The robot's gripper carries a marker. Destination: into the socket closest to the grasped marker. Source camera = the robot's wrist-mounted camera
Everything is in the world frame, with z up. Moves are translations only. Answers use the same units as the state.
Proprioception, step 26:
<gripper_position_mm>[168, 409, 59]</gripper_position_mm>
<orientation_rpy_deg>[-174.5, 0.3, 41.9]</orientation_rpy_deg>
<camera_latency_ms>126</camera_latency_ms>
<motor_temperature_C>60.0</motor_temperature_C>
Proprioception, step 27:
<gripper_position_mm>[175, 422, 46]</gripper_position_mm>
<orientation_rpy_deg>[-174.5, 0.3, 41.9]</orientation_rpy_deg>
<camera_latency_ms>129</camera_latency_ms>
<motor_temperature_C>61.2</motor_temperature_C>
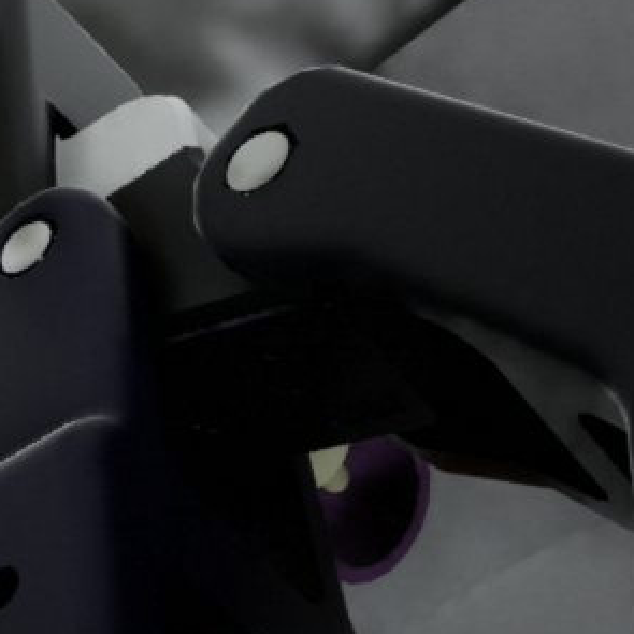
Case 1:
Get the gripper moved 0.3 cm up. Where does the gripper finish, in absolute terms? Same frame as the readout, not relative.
[175, 422, 49]
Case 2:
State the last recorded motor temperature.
61.2 C
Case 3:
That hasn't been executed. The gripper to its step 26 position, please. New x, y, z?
[168, 409, 59]
